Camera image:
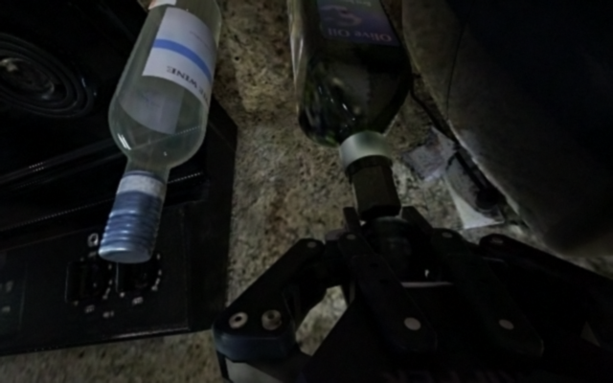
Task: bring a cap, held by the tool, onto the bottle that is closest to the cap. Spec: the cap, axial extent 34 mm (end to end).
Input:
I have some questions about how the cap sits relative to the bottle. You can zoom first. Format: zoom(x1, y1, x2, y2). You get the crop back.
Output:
zoom(340, 180, 440, 280)
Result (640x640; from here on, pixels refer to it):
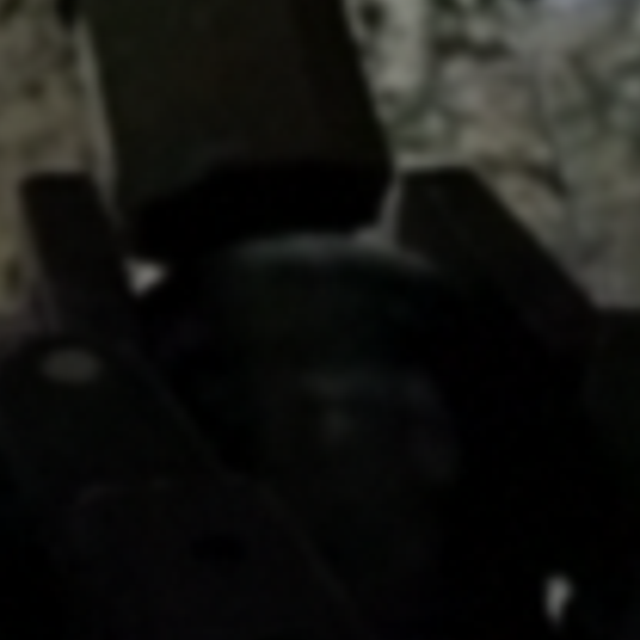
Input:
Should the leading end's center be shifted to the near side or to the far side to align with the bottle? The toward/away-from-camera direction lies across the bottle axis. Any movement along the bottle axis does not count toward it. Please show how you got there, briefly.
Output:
Leading end at (281, 340), bottle at (253, 217)
Gap along the axis ≈ 11.0 mm
Pushed straight on, it lands at (254, 229)
Its miss has a component of 11.4 px to the far side
Scale that way ≈ 4.44 px/mm
Offset = 11.4 / 4.44 = 2.6 mm
=> Near side
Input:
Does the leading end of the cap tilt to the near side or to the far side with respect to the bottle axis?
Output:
Far side
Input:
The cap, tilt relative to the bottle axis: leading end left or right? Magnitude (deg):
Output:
Right, 1°
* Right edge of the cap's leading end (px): (464, 308)
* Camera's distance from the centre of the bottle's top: 16.2 cm
